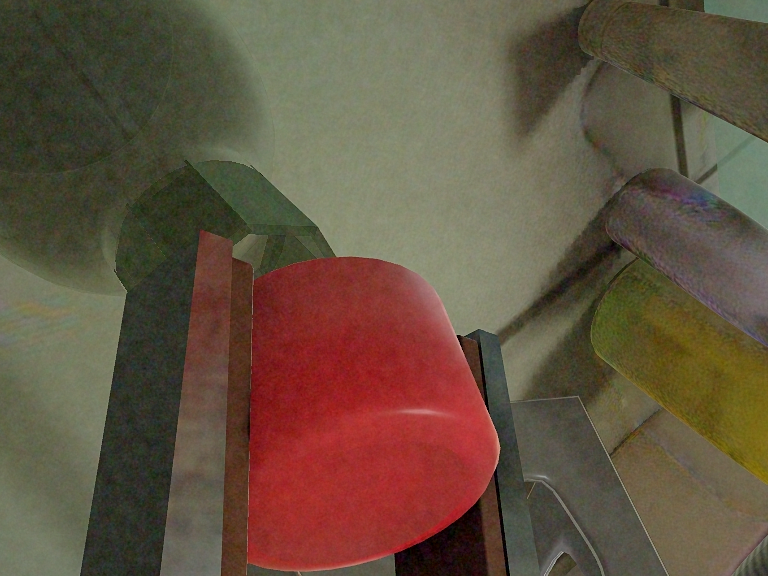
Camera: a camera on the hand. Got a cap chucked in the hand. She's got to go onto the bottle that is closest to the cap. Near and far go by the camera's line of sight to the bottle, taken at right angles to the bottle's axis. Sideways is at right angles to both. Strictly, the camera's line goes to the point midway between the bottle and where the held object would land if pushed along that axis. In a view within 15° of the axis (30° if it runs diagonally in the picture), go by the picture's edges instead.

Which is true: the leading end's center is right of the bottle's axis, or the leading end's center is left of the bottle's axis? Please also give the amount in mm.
right, 3 mm
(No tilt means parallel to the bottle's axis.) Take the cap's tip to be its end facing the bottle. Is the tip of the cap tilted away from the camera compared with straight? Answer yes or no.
no
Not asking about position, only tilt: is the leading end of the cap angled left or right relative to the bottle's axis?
right
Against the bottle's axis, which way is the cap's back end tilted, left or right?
left
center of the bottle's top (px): (260, 309)
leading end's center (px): (316, 339)
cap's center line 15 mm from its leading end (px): (344, 443)
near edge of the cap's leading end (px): (254, 268)
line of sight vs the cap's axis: 51°
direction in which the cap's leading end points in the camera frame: [-0.26, -0.71, 0.65]
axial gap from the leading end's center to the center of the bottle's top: 10 mm
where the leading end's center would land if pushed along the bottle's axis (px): (278, 296)
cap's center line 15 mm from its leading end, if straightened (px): (382, 413)
